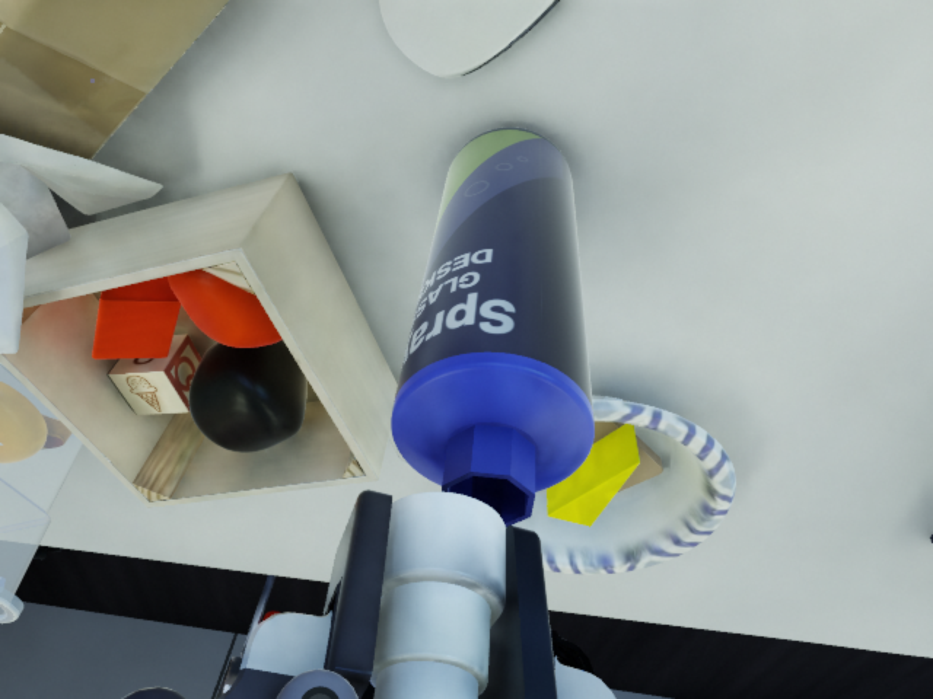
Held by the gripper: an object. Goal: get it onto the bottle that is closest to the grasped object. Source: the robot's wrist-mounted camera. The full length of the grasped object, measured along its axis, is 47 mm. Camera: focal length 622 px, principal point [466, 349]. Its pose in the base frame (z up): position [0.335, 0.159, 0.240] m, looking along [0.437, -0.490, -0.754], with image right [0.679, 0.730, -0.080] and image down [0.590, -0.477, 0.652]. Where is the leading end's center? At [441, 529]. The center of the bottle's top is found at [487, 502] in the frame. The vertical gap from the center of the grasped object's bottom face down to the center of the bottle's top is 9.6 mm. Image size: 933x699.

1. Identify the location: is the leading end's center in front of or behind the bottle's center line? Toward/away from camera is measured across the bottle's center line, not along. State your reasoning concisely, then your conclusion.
Leading end at [441, 529], bottle at [487, 502]
Gap along the axis ≈ 9.6 mm
Pushed straight on, it lands at [446, 492]
Its miss has a component of 5.4 px toward the viewer
Scale that way ≈ 2.66 px/mm
Offset = 5.4 / 2.66 = 2.0 mm
Answer: In front

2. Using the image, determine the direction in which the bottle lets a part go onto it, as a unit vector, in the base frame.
[0.00, 0.00, -1.00]

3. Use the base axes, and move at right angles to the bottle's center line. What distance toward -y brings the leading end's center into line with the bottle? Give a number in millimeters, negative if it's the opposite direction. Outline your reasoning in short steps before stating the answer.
Move to the right ≈ 9.4 mm, along [0.72, 0.69, 0.00]
Move away from the viewer ≈ 2.0 mm, along [0.69, -0.72, 0.00]
y: 9.4 × 0.69 + 2.0 × -0.72 = 5.0 mm
Answer: -5.0

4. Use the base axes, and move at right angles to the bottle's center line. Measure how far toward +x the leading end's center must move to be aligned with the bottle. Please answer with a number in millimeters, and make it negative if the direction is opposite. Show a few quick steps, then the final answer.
Move to the right ≈ 9.4 mm, along [0.72, 0.69, 0.00]
Move away from the viewer ≈ 2.0 mm, along [0.69, -0.72, 0.00]
x: 9.4 × 0.72 + 2.0 × 0.69 = 8.1 mm
Answer: 8.1

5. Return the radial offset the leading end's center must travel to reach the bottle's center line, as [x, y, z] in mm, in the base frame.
[8.2, 5.1, 0.0]

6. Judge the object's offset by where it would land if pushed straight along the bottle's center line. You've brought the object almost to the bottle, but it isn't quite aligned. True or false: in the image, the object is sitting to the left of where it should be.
True

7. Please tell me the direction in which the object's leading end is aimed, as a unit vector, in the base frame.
[-0.02, -0.03, -1.00]

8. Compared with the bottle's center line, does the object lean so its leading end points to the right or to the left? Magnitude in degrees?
Left, 2°

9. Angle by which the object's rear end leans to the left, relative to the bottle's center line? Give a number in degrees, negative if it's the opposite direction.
-2
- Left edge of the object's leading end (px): [376, 525]
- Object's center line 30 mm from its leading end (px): [429, 677]
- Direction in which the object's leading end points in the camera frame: [0.04, -0.65, 0.76]
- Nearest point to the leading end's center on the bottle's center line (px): [484, 539]
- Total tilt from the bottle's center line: 2°
